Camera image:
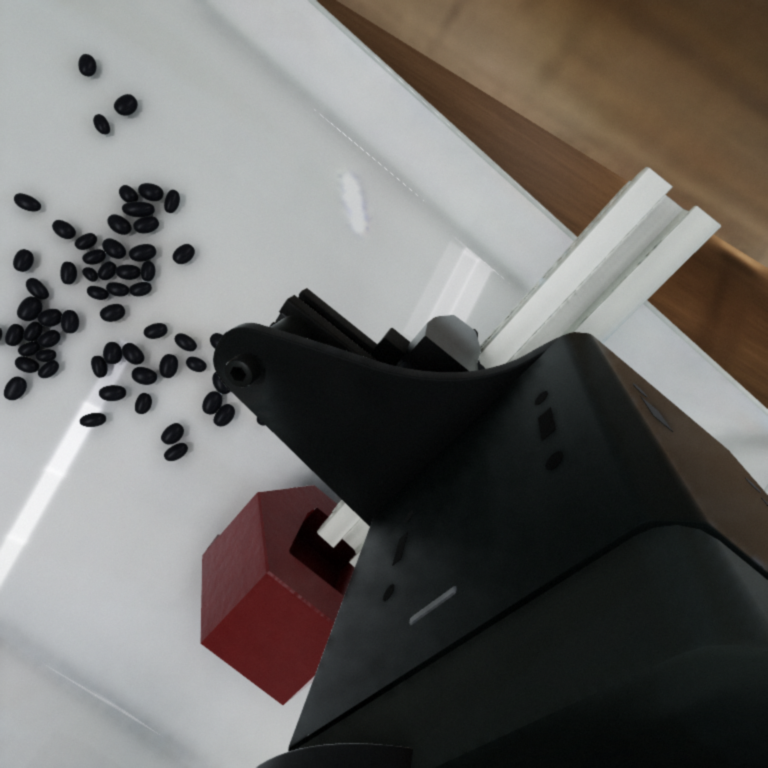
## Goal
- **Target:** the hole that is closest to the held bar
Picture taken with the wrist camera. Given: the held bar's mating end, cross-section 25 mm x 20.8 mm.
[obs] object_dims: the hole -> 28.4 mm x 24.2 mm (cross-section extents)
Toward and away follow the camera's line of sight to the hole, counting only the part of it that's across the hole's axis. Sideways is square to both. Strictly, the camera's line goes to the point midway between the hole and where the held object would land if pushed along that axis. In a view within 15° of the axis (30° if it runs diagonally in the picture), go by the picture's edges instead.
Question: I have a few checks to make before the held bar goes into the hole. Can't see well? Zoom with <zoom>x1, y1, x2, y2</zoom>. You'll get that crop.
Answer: <zoom>270, 440, 450, 620</zoom>
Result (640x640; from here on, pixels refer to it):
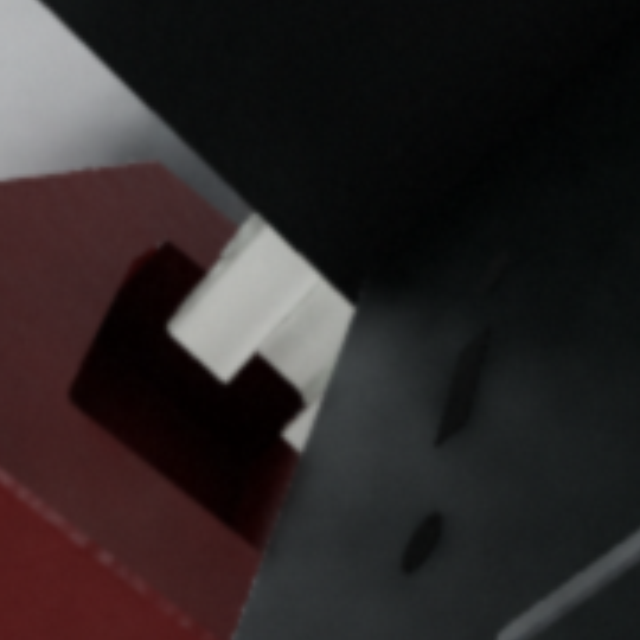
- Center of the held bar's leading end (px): (299, 341)
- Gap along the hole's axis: 7.9 mm
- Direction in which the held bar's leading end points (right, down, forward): [-0.61, 0.73, 0.31]
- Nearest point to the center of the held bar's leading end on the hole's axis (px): (270, 329)

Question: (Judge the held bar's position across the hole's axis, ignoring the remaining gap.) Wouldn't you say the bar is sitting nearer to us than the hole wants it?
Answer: No

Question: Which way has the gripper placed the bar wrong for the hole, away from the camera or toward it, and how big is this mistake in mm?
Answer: Away from the camera, 2.3 mm.
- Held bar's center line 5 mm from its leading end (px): (332, 306)

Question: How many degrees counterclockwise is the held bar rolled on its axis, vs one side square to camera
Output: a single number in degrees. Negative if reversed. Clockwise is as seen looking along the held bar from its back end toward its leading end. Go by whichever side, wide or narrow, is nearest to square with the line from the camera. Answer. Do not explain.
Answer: 7
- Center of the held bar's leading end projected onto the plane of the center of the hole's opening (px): (244, 397)
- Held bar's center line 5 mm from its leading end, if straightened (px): (334, 305)
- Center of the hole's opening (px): (215, 386)

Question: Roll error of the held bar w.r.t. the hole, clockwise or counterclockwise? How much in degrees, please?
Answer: 8° clockwise

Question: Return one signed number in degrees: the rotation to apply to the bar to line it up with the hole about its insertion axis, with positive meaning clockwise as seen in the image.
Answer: -8

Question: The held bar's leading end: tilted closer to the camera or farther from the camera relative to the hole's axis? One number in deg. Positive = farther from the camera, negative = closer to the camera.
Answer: 5
